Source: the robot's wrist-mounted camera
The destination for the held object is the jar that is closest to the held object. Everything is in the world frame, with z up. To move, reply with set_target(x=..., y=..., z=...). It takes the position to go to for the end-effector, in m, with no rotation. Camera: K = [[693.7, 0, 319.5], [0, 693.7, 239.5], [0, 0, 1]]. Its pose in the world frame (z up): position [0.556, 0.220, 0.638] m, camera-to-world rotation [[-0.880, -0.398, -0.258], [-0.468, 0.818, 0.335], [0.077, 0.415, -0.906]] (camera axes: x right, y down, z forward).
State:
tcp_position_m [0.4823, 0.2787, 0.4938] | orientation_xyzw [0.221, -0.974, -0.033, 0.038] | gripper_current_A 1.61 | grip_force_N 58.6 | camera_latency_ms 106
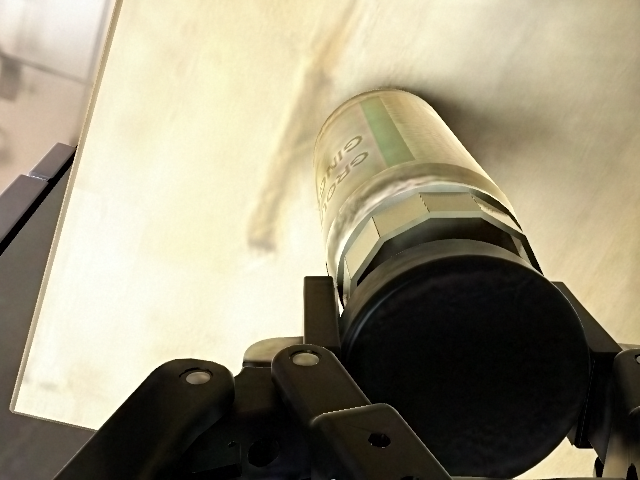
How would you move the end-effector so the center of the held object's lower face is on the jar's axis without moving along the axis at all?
set_target(x=0.4855, y=0.2717, z=0.4938)
